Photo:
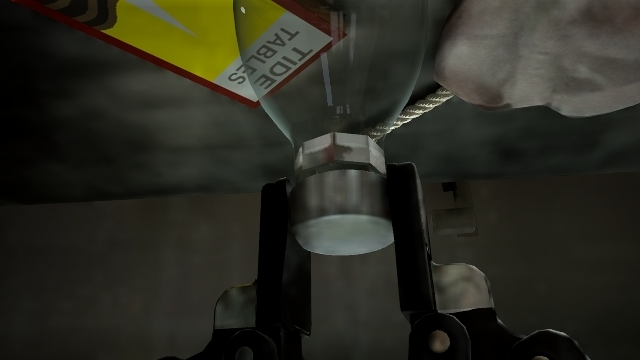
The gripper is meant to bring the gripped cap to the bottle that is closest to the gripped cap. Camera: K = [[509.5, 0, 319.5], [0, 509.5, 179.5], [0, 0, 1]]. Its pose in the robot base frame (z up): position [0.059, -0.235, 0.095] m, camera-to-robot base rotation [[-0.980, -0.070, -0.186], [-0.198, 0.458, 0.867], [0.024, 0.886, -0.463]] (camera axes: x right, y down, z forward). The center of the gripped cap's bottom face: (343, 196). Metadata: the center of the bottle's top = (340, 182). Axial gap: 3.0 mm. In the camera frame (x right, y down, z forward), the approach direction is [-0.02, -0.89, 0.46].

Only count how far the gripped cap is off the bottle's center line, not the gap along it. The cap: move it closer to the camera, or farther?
Closer
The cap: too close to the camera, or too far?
Too far
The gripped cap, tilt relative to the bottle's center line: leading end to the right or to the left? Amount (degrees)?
0°
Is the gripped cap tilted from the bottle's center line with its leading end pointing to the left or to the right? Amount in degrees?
0°
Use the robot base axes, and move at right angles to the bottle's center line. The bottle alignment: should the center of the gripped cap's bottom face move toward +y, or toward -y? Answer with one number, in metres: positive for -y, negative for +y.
0.003
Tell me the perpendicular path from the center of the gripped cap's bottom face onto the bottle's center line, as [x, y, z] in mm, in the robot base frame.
[1.4, -2.5, 0.0]
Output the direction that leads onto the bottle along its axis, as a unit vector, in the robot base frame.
[0.00, 0.00, -1.00]
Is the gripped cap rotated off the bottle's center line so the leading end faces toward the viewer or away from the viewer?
away
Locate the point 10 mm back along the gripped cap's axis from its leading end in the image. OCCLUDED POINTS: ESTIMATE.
(345, 230)
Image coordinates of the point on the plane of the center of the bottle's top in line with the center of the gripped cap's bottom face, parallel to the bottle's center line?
(343, 186)
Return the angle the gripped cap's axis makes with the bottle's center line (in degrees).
2°
